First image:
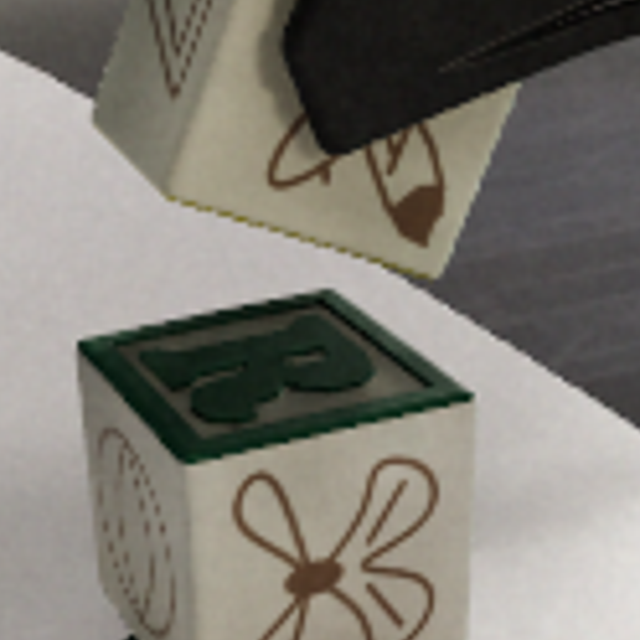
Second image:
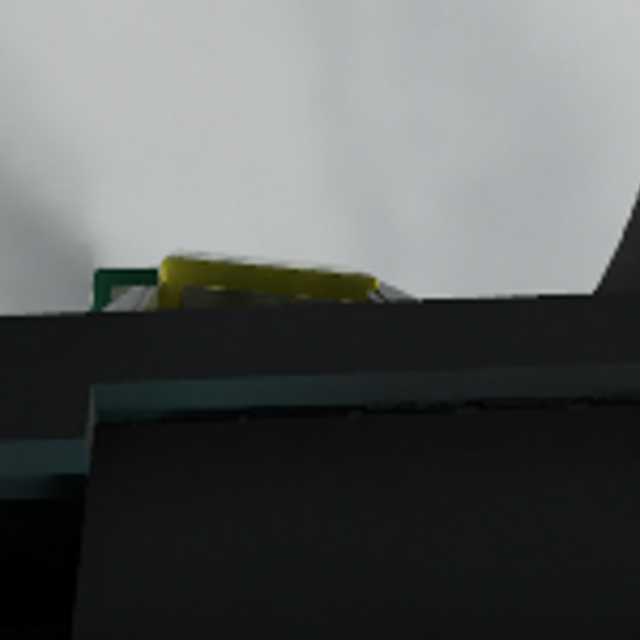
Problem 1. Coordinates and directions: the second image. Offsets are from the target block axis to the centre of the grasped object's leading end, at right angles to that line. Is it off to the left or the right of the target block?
right
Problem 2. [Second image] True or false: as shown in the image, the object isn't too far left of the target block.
True
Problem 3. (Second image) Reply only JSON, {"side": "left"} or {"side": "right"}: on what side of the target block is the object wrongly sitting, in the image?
{"side": "right"}
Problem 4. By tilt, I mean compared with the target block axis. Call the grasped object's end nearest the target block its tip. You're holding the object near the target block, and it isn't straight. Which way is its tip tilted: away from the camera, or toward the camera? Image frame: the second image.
away
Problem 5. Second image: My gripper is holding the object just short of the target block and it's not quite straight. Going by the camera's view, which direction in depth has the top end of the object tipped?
Toward the camera
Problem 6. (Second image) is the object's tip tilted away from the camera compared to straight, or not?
yes
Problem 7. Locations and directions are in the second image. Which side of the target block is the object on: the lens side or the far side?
the lens side
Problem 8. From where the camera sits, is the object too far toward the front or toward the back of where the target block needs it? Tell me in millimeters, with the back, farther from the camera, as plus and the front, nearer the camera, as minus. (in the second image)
-4.4 mm
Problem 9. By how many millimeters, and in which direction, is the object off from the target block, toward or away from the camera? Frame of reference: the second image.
4.4 mm toward the camera
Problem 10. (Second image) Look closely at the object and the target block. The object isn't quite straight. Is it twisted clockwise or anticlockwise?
clockwise
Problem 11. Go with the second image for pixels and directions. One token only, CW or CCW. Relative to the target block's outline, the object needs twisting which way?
CCW
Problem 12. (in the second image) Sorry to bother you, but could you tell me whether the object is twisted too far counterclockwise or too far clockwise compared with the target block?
Clockwise
